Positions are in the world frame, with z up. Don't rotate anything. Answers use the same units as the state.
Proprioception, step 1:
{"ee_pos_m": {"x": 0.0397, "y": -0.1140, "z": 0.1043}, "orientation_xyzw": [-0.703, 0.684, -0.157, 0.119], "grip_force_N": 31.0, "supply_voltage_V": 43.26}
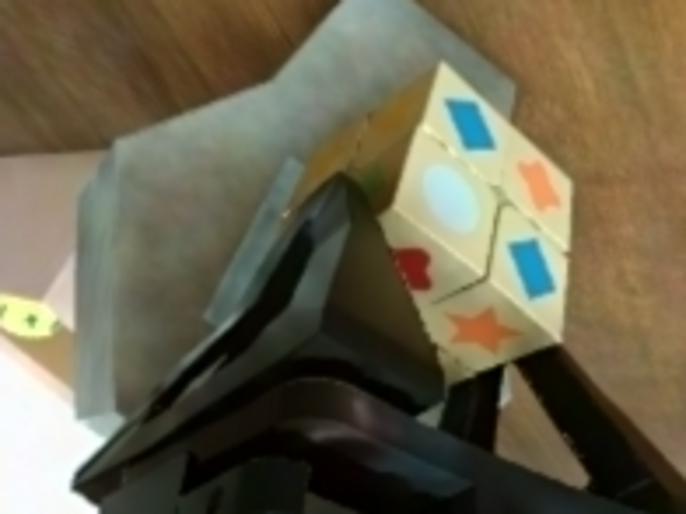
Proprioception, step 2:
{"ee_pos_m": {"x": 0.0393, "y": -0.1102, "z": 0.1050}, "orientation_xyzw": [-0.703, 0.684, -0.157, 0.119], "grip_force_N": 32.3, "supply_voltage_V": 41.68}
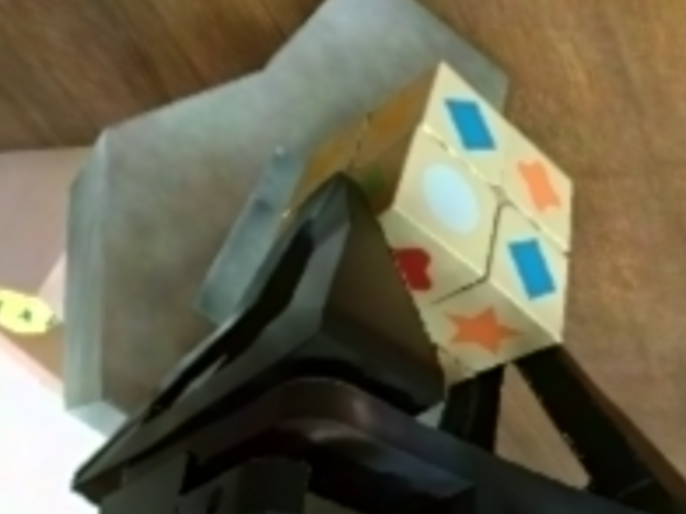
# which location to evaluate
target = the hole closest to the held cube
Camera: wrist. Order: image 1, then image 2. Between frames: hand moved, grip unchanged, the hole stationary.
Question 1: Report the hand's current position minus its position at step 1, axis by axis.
{"x": -0.0004, "y": 0.0038, "z": 0.0007}
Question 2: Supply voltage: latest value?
41.68 V
